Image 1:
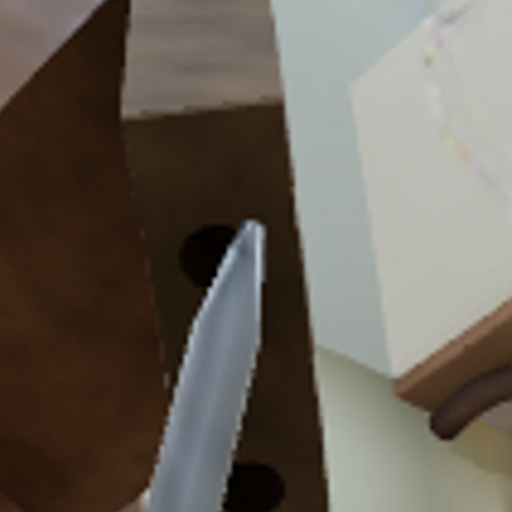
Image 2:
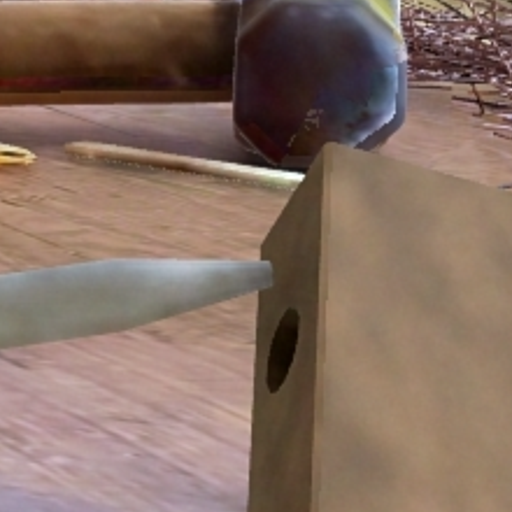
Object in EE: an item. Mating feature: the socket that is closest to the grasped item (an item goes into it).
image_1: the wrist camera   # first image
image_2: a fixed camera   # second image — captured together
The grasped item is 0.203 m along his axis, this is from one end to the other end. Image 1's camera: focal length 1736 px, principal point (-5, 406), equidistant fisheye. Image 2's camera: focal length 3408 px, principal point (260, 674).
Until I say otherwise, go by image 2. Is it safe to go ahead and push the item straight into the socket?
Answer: No. Tilt the item's back end 22.0 deg up in the image, pivoting on its leading end. Shift the item 5.3 mm down in the image. Then slide it straight in.
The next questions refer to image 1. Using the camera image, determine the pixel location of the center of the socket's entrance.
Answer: (217, 258)
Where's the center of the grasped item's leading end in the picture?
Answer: (251, 228)
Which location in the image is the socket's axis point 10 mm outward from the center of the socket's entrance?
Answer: (218, 316)
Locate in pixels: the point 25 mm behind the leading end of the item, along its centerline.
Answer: (190, 458)
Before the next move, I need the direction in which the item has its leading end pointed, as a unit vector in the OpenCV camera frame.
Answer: [0.28, -0.78, 0.56]
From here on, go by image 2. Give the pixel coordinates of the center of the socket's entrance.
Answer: (282, 349)
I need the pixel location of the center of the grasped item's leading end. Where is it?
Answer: (270, 274)
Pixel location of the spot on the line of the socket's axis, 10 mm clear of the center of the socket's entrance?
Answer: (158, 317)
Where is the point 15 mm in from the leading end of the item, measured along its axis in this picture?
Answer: (75, 300)
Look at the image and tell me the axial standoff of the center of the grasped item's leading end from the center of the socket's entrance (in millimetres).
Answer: 2.5 mm
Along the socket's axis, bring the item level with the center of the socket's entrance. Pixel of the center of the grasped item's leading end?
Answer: (301, 282)
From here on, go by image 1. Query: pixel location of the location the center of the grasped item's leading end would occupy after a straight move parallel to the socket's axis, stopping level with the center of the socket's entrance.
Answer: (251, 215)
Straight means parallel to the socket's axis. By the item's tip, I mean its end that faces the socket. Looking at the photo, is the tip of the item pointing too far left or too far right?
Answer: It's pointing too far right.
